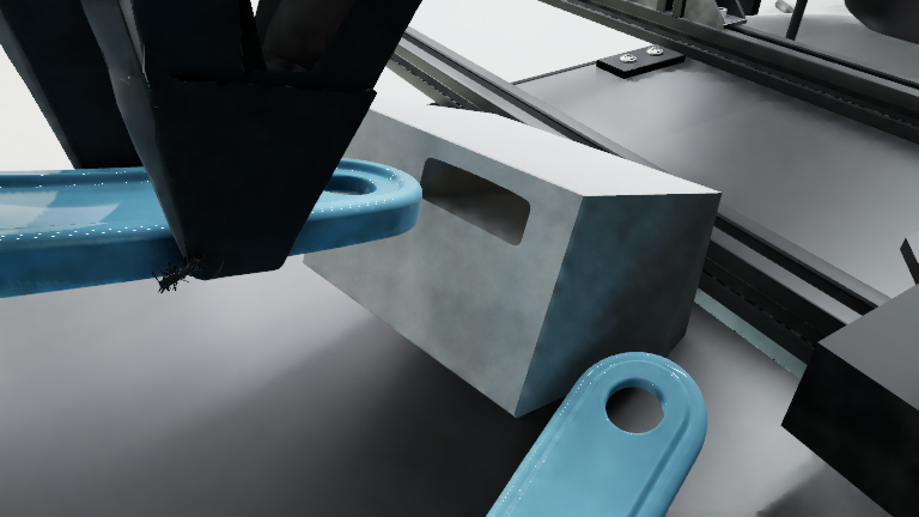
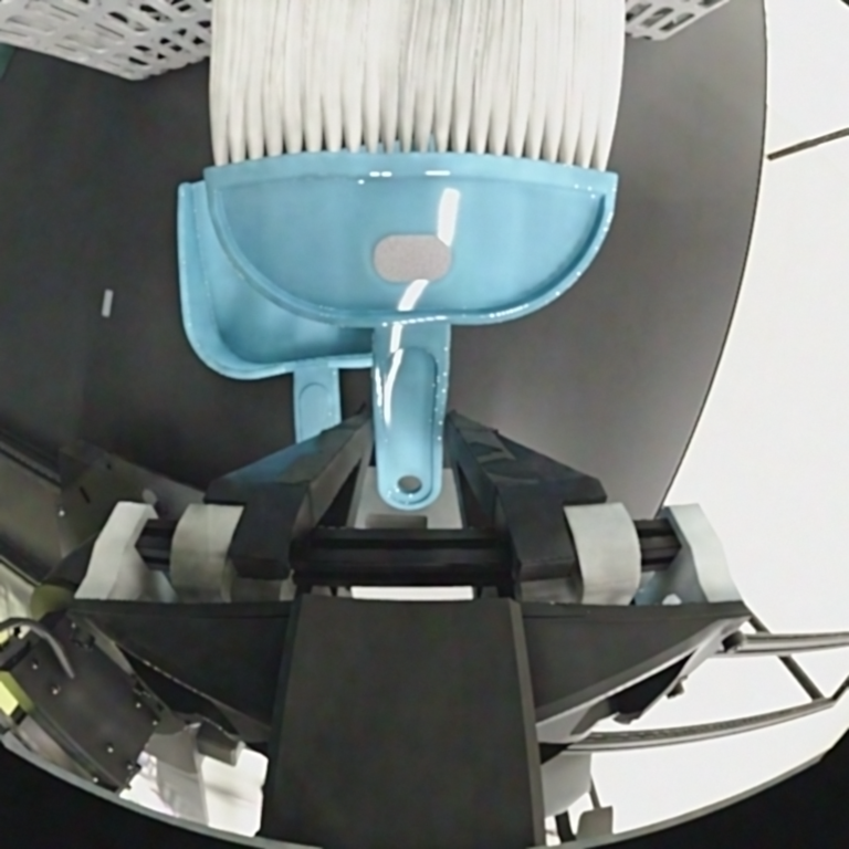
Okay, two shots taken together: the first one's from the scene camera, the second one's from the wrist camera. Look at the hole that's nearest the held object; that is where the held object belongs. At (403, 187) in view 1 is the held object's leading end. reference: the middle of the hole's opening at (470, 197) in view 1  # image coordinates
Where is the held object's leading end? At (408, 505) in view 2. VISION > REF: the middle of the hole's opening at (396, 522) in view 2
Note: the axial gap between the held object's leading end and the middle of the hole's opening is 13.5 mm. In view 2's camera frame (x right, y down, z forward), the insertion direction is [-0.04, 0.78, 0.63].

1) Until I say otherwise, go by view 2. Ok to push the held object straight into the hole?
No. Tilt the held object's back end 4° closer to the camera, pivoting on its leading end. Move the held object 5.5 mm left. Then guide it straight in.
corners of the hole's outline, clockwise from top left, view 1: (426, 153), (533, 199), (519, 248), (416, 196)
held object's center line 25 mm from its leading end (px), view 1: (286, 199)
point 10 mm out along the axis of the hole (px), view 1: (435, 198)
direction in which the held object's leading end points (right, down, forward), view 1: [0.70, -0.15, 0.70]
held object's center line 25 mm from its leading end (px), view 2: (409, 461)
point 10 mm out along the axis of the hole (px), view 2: (396, 508)
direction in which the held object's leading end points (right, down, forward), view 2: [-0.04, 0.82, 0.57]
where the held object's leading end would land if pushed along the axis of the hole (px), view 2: (408, 523)
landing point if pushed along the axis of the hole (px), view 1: (451, 187)
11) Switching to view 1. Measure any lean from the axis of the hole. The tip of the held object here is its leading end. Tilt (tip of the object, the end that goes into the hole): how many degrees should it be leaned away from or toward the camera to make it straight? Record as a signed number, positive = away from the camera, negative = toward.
2°
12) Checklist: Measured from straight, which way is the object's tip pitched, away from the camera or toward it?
The tip is pitched 2° toward the camera.
